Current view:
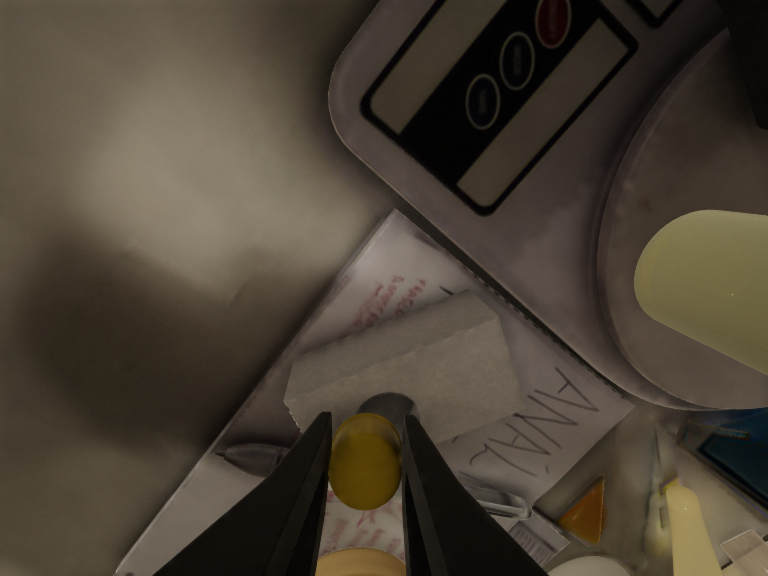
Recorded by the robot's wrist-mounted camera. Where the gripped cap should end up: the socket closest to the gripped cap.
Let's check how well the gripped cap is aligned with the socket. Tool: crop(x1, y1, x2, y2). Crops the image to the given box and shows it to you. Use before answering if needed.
crop(250, 330, 490, 570)
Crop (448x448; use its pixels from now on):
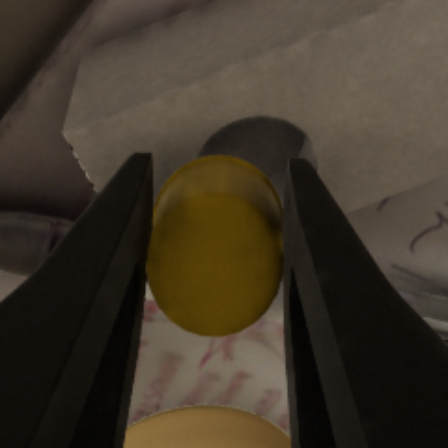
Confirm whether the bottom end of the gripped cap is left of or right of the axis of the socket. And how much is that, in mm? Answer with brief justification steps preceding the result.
Leading end at [218, 222], socket at [256, 170]
Gap along the axis ≈ 13.6 mm
Pushed straight in, it lands at [213, 169]
Its miss has a component of 42.8 px left
Scale that way ≈ 5.42 px/mm
Offset = 42.8 / 5.42 = 7.9 mm
So: 7.9 mm left
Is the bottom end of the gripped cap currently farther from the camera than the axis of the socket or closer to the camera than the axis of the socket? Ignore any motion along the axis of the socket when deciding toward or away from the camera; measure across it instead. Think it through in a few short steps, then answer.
Leading end at [218, 222], socket at [256, 170]
Gap along the axis ≈ 13.6 mm
Pushed straight in, it lands at [213, 169]
Its miss has a component of 8.0 px closer to the camera
Scale that way ≈ 4.53 px/mm
Offset = 8.0 / 4.53 = 1.8 mm
So: Closer
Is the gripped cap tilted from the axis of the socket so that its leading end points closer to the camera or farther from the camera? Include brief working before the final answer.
Leading end at [218, 222]
10 mm back along its center line: [216, 243]
If it were straight, that would be at [222, 269]
The difference has a component of 22.2 px closer to the camera
At about 5.3 px/mm, that's 22.2 / 5.3 = 4.2 mm
Its back end leans asin(4.2 / 10) = 25° that way, so its leading end points farther from the camera
So: Farther
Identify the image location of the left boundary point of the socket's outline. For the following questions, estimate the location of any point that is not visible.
[194, 180]
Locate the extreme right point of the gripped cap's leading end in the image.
[283, 212]
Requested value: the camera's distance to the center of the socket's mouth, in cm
13.4 cm
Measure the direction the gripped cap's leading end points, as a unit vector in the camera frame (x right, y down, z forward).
[-0.02, 0.12, 0.99]
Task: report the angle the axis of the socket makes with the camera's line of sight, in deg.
38
